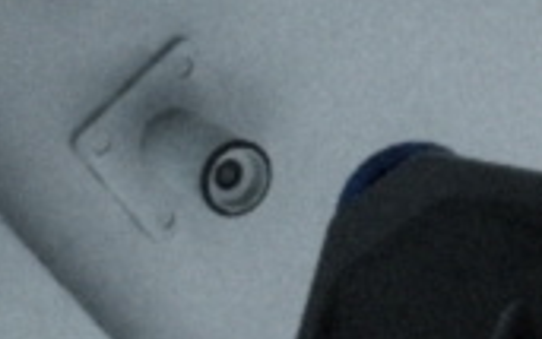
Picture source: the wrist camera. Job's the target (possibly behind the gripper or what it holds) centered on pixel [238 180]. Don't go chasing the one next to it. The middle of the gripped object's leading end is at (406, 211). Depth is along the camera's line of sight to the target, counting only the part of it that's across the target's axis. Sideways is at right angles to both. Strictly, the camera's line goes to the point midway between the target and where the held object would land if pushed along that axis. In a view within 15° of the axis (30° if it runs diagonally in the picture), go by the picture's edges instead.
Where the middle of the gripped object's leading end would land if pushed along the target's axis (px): (259, 136)
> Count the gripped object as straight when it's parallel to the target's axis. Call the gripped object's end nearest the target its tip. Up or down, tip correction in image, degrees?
Down 11°
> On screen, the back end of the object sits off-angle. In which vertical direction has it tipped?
Down
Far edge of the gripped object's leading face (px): (464, 246)
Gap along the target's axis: 28.5 mm
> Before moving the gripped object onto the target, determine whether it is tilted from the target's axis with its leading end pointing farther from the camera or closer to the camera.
Farther
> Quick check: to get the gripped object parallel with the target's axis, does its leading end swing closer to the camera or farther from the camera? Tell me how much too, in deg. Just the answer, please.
10 degrees closer
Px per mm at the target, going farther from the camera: 8.1
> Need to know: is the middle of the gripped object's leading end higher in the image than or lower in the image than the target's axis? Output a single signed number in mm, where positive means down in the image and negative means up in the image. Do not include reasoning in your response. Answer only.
-5.1
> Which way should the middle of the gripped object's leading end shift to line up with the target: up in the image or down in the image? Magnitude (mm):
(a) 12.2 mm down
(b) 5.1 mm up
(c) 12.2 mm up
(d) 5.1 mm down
d
